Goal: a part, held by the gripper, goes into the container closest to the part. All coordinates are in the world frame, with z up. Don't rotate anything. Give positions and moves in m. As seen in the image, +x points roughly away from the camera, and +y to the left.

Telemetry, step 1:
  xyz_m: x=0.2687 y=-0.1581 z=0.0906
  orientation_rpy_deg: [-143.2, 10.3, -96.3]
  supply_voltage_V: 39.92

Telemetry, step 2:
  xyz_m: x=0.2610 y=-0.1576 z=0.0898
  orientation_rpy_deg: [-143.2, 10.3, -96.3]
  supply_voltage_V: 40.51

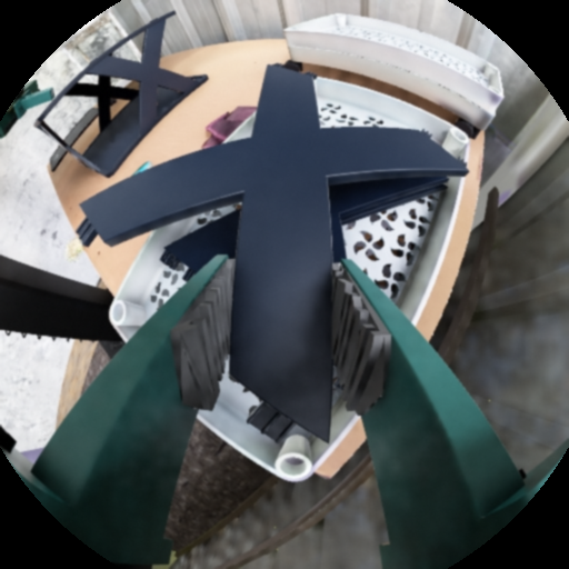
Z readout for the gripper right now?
0.0898 m
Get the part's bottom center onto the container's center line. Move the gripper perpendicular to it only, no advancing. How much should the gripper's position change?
x=0.0076 y=-0.0077 z=0.0000
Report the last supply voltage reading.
40.51 V
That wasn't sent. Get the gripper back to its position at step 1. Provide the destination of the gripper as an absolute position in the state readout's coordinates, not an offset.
x=0.2687 y=-0.1581 z=0.0906
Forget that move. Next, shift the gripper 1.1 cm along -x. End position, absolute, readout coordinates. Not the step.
x=0.2500 y=-0.1576 z=0.0898
